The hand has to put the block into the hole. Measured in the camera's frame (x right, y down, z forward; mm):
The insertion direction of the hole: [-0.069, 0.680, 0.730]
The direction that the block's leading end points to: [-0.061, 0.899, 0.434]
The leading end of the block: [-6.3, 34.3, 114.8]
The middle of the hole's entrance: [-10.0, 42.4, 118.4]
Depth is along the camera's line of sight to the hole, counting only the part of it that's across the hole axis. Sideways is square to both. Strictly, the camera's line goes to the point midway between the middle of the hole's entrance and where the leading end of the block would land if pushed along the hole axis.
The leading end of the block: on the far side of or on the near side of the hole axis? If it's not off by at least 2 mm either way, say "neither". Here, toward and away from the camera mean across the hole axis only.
far side
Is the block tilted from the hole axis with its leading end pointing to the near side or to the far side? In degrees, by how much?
near side, 21 deg
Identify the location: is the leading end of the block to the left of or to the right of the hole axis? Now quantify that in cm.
right, 0.3 cm
